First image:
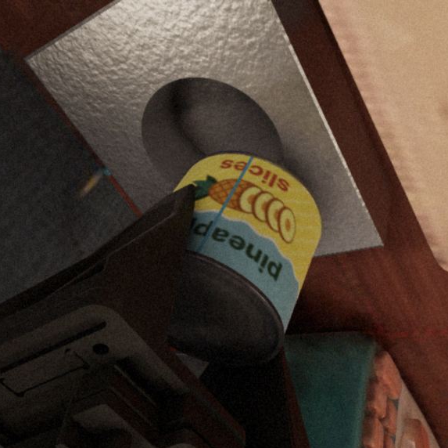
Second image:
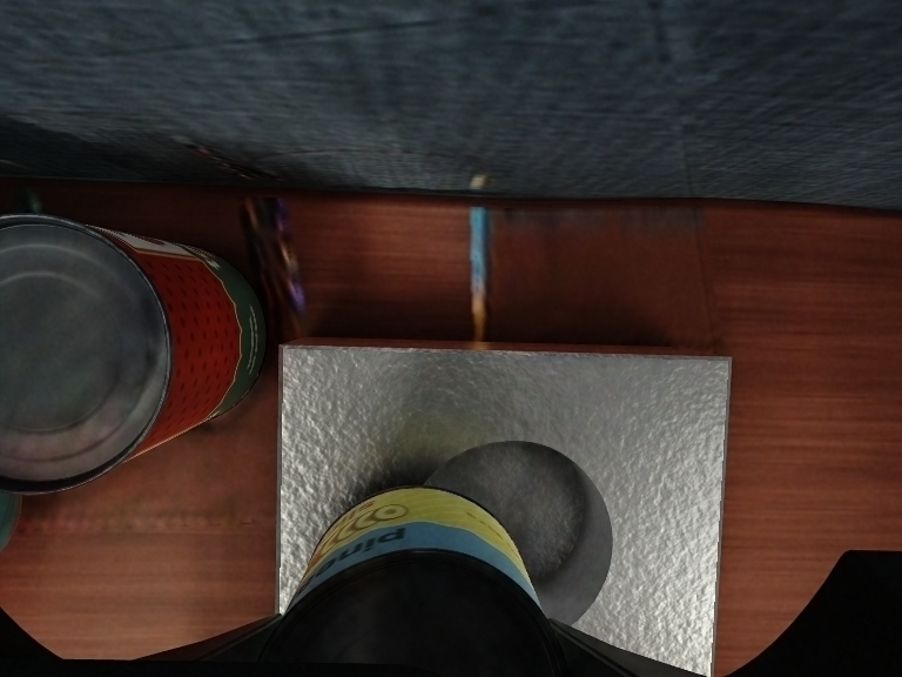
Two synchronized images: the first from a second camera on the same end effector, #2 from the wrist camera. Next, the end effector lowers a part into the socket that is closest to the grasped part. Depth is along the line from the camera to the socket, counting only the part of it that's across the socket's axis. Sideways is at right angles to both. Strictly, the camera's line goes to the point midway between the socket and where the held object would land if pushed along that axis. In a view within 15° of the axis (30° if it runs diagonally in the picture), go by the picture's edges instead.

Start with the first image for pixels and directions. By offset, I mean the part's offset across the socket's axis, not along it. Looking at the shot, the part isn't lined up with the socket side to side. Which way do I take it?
Left

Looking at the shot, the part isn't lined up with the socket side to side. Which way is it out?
Right

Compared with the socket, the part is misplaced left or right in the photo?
Right

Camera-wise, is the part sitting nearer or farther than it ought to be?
farther

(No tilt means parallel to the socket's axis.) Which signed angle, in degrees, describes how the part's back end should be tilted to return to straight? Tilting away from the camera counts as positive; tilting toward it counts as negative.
-3°
